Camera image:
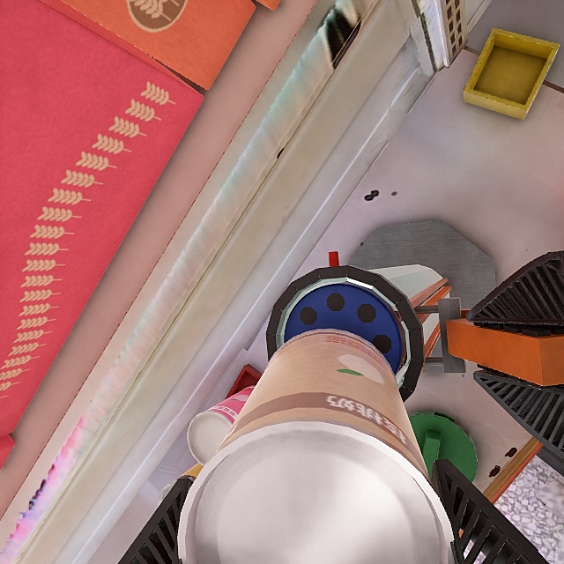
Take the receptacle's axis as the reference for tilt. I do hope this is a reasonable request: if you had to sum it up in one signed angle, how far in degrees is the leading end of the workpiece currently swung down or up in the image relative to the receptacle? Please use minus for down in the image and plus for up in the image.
+2°

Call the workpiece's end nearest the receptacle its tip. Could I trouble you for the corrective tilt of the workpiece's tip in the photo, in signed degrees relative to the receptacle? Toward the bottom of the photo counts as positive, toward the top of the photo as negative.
+2°

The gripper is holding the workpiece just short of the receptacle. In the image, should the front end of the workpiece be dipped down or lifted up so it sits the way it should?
down

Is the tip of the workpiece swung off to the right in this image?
No.

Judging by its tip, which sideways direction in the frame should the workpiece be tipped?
Right

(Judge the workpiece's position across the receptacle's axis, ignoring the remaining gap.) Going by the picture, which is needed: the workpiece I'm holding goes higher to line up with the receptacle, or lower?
higher

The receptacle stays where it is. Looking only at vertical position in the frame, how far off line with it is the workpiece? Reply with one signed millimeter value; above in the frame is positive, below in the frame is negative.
-18.5 mm
